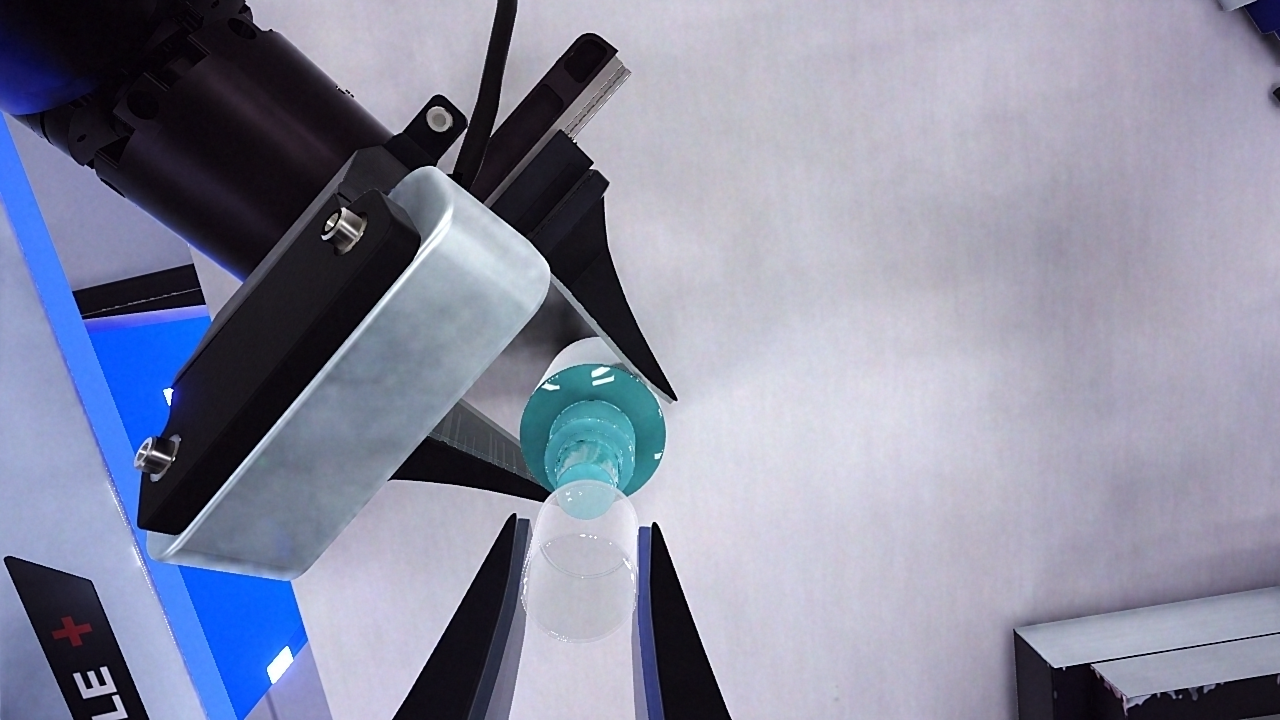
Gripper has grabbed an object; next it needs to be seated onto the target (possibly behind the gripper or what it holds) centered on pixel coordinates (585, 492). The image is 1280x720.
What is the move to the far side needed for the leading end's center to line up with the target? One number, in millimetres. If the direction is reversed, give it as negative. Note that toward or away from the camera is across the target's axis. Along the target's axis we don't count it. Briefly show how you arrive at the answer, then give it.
Leading end at (587, 529), target at (585, 492)
Gap along the axis ≈ 24.8 mm
Pushed straight on, it lands at (593, 483)
Its miss has a component of 9.9 px to the near side
Scale that way ≈ 3.95 px/mm
Offset = 9.9 / 3.95 = 2.5 mm
=> 2.5

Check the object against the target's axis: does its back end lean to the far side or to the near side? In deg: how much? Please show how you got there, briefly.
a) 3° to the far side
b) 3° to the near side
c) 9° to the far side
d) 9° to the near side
Leading end at (587, 529)
20 mm back along its center line: (581, 575)
If it were straight, that would be at (580, 581)
The difference has a component of 6.0 px to the near side
At about 5.49 px/mm, that's 6.0 / 5.49 = 1.1 mm
Its back end leans asin(1.1 / 20) = 3° that way, so its leading end points to the far side
=> b

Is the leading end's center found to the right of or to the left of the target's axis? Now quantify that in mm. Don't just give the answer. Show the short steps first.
Leading end at (587, 529), target at (585, 492)
Gap along the axis ≈ 24.8 mm
Pushed straight on, it lands at (593, 483)
Its miss has a component of 6.8 px right
Scale that way ≈ 4.16 px/mm
Offset = 6.8 / 4.16 = 1.6 mm
=> right, 1.6 mm
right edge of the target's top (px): (615, 496)
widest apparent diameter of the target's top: 61 px
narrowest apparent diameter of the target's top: 57 px
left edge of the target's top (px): (555, 488)
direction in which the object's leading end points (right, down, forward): [-0.03, -0.12, 0.99]
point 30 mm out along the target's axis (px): (575, 551)
